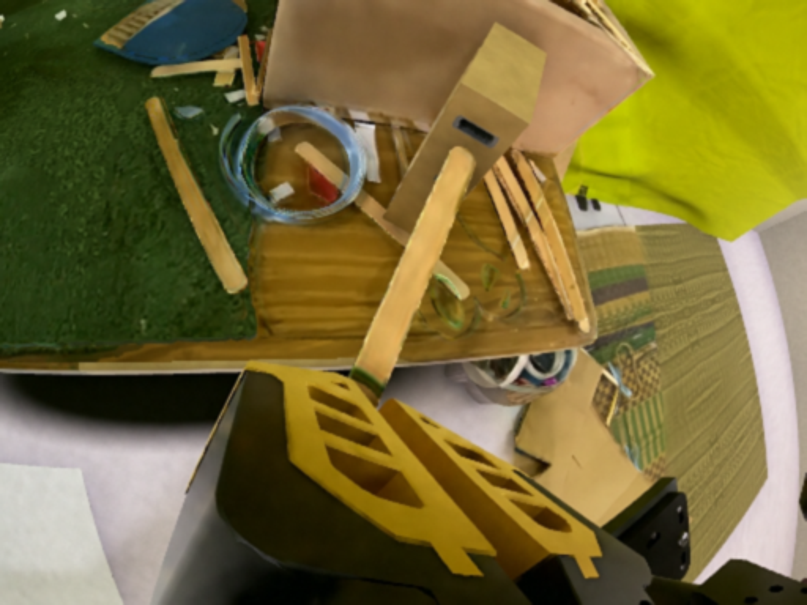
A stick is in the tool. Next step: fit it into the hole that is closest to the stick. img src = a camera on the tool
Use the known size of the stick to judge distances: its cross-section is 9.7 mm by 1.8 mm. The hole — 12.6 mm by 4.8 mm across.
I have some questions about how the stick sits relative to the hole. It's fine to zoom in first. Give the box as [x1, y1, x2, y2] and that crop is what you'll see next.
[370, 100, 530, 260]
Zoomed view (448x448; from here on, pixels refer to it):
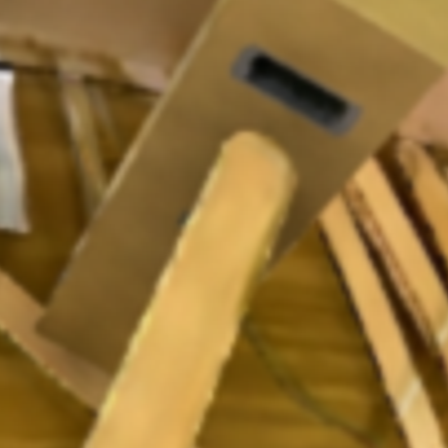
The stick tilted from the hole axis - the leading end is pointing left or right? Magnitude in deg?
1° right
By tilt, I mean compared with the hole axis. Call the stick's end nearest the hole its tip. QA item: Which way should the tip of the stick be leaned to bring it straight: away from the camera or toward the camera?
The tip should be leaned 6° away from the camera.
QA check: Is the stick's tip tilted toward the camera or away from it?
The tip is tilted 6° toward the camera.
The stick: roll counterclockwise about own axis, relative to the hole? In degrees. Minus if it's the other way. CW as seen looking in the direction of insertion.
-9
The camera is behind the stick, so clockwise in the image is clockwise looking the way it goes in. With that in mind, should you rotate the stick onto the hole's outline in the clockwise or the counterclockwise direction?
Rotate it in the counterclockwise direction.
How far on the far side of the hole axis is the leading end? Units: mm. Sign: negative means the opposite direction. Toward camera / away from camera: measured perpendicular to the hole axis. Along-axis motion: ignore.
4.4
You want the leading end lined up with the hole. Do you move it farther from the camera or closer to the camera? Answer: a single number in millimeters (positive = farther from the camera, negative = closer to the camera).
-4.4
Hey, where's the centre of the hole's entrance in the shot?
(296, 91)
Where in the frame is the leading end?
(270, 142)
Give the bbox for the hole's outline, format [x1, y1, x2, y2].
[240, 51, 352, 130]
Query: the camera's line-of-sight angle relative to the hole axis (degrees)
39
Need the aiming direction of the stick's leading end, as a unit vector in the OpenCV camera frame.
[0.37, -0.88, 0.31]
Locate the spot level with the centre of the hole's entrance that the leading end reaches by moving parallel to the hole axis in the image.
(282, 115)
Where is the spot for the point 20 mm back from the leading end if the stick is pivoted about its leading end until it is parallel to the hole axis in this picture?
(221, 257)
